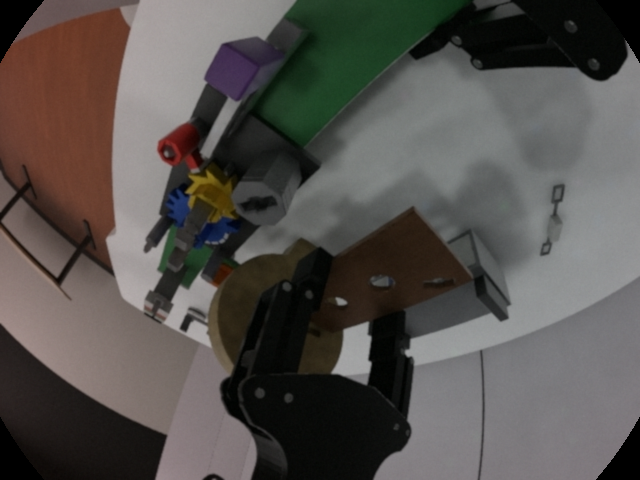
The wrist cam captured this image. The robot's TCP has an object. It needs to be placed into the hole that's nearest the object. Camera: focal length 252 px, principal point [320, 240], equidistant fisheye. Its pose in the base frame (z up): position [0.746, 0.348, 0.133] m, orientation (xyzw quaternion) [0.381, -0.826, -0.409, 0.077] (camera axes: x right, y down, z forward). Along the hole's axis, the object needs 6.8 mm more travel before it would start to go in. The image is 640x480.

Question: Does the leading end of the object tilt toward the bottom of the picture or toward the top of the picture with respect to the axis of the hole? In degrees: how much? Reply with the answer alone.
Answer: Down, 1.2°
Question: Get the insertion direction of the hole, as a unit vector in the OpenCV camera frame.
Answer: [-0.61, 0.43, 0.66]
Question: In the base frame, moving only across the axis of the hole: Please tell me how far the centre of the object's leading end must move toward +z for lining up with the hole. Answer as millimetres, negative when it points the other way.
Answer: 5.2
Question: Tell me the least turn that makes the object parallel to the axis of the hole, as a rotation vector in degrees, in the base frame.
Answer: [-2, 0, 0]
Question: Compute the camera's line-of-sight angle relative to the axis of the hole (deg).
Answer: 34.0°
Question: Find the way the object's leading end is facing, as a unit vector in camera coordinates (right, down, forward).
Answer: [-0.62, 0.45, 0.64]
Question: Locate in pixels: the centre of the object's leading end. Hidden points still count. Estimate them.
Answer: [303, 315]
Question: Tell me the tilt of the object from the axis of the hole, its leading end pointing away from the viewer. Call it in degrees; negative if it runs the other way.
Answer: -1.3
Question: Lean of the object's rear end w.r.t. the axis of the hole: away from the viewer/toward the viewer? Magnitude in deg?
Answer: Away, 1.3°
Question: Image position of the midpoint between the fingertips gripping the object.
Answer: [356, 291]
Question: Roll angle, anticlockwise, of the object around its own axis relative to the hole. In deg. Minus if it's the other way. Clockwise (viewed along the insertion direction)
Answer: -4.0
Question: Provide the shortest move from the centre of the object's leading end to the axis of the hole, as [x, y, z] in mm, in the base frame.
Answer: [5.5, 0.6, 5.2]
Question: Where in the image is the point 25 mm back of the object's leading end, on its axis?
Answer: [327, 305]
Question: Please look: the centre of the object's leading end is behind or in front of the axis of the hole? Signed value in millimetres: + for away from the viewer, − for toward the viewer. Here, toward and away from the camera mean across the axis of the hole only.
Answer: 7.6
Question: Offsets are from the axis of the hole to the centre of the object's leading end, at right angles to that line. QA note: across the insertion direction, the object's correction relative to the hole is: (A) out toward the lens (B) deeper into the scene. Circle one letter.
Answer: A
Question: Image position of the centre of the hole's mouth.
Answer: [289, 320]
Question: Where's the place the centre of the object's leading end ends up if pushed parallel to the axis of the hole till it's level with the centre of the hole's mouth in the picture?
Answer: [298, 317]
